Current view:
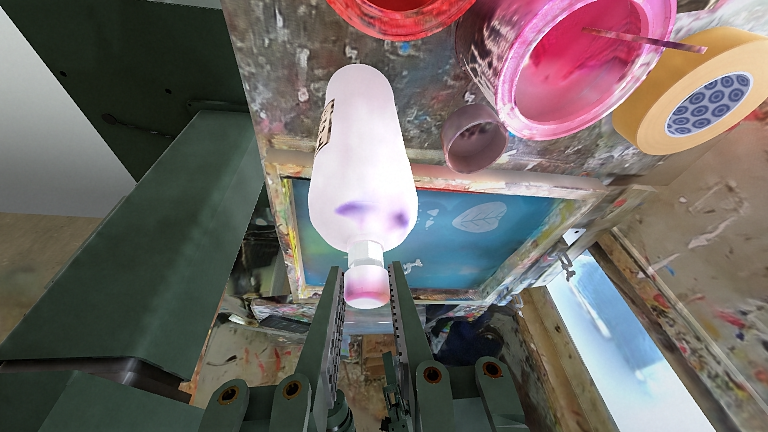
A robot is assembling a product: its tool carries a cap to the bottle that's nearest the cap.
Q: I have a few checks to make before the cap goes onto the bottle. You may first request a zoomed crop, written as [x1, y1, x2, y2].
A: [310, 230, 410, 330]
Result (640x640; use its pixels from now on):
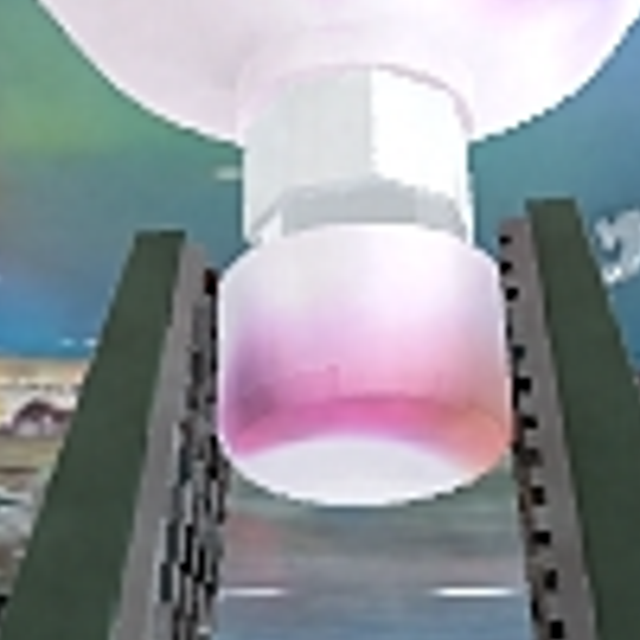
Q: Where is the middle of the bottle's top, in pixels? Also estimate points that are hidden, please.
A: (359, 237)
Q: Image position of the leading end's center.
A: (363, 295)
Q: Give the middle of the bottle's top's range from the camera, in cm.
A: 16.7 cm
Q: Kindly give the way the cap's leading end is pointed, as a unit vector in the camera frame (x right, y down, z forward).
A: [-0.08, -0.74, 0.66]
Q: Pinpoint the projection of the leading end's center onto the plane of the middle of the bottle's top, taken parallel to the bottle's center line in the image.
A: (361, 245)
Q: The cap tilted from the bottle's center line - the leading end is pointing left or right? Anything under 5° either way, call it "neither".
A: neither
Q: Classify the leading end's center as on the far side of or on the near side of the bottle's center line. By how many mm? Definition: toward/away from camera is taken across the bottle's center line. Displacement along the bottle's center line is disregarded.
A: 2 mm to the far side
